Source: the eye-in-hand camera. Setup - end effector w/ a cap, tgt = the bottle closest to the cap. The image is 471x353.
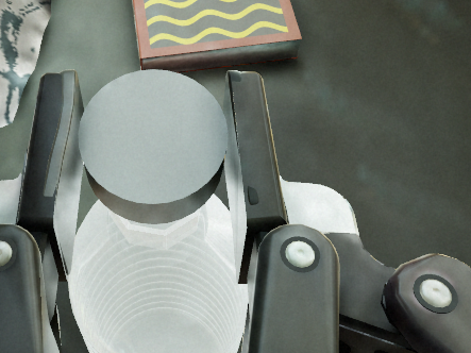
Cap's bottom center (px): (153, 157)
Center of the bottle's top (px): (155, 190)
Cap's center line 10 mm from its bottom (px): (152, 137)
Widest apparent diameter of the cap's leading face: 139 px
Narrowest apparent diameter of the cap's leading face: 126 px
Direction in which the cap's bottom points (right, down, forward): [0.05, 0.46, 0.89]
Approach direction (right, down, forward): [0.06, 0.56, 0.83]
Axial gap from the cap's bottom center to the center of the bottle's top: 26 mm
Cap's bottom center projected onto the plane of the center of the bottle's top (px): (156, 211)

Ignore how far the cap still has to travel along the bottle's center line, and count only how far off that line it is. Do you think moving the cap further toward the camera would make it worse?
Yes

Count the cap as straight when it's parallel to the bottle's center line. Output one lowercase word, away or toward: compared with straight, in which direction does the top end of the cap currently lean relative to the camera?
toward

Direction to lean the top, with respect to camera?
Away from the camera.
